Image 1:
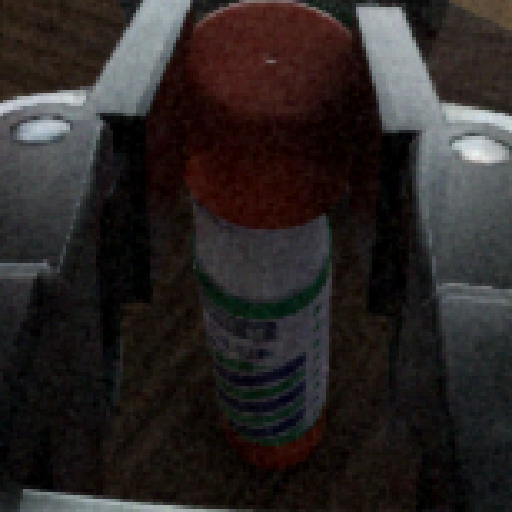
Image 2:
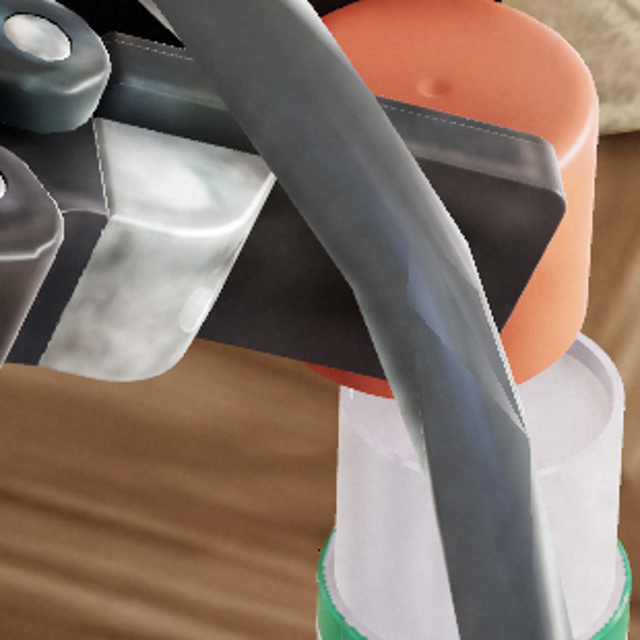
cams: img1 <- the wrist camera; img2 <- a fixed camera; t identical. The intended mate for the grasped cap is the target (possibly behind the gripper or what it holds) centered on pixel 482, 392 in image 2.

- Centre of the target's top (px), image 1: (257, 175)
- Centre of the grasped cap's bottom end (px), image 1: (267, 156)
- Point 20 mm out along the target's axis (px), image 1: (252, 94)
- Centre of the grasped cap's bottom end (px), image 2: (423, 295)
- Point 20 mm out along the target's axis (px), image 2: (491, 196)
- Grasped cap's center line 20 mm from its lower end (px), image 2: (433, 101)
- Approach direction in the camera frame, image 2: [-0.07, 0.77, 0.63]
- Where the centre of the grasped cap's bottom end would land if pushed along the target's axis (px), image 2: (419, 413)
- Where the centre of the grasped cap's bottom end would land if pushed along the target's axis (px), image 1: (269, 203)
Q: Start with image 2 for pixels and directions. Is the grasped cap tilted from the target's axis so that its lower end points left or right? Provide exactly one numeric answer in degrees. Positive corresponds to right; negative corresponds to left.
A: -1
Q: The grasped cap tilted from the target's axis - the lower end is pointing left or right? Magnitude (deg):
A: Left, 1°
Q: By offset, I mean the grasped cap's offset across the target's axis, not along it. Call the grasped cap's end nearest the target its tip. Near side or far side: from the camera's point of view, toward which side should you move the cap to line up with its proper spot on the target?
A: Far side
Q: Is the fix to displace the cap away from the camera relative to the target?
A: Yes
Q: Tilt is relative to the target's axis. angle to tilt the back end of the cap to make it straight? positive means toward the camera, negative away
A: -3°
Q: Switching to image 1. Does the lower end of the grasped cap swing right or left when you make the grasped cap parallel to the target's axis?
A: Right
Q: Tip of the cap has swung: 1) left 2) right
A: 1
